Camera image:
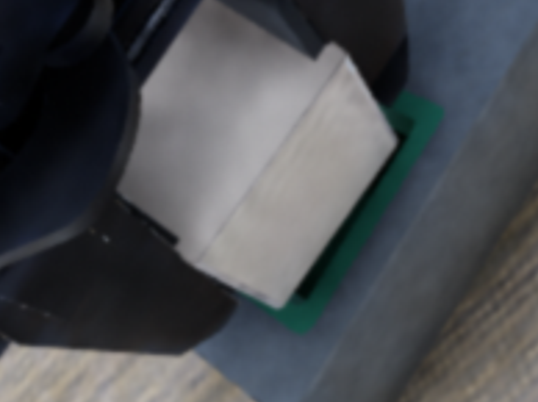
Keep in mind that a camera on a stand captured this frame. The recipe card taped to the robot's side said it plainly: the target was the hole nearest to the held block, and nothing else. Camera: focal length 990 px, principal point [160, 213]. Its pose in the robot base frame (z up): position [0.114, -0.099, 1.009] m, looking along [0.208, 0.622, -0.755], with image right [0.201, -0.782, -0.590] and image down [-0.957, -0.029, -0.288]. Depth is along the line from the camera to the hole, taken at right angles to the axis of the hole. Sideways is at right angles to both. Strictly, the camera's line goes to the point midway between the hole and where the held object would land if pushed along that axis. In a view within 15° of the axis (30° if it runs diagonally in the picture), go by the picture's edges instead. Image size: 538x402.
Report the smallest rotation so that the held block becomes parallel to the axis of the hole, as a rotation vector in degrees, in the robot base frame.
[-13, 0, 0]
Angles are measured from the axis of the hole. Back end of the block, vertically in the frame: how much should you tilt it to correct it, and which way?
6°, down
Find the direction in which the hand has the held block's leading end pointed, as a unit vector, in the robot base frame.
[-0.01, 0.22, -0.98]
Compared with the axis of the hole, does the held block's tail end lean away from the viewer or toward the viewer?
Toward
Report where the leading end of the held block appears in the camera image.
[261, 177]
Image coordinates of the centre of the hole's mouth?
[284, 173]
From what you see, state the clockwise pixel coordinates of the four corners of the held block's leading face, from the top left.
[244, 52], [401, 140], [278, 314], [133, 210]
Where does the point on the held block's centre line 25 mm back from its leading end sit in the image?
[199, 115]
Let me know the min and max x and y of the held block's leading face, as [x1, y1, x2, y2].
[133, 52, 401, 314]
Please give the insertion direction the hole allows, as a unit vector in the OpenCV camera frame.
[0.59, 0.29, 0.75]
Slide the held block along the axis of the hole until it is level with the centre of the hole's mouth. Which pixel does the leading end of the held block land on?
[281, 189]
